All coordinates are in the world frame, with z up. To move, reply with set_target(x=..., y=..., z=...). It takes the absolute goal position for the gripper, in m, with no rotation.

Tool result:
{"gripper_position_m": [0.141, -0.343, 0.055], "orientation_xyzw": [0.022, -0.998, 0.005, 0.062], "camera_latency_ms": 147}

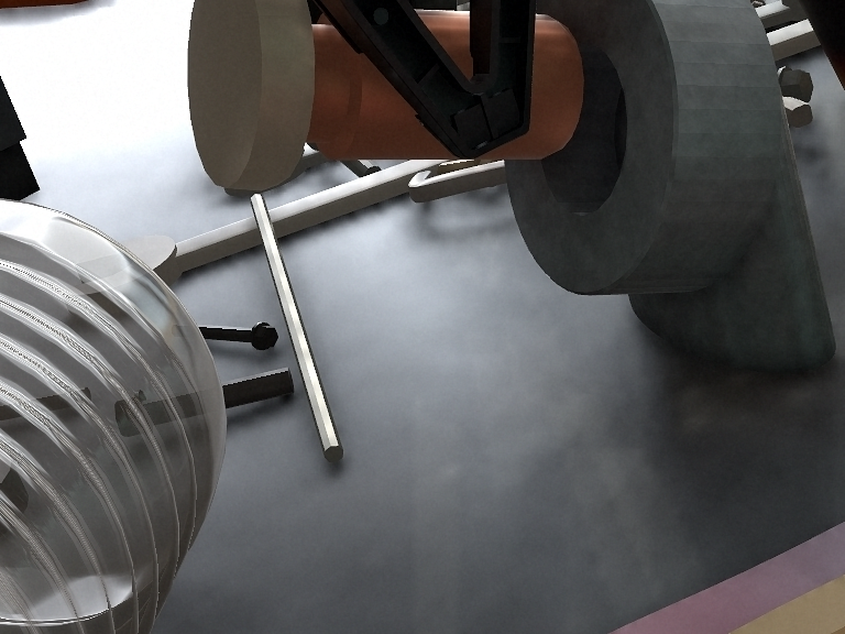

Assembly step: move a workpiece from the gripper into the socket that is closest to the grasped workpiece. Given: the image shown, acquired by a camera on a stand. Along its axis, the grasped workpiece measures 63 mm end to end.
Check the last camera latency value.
147 ms
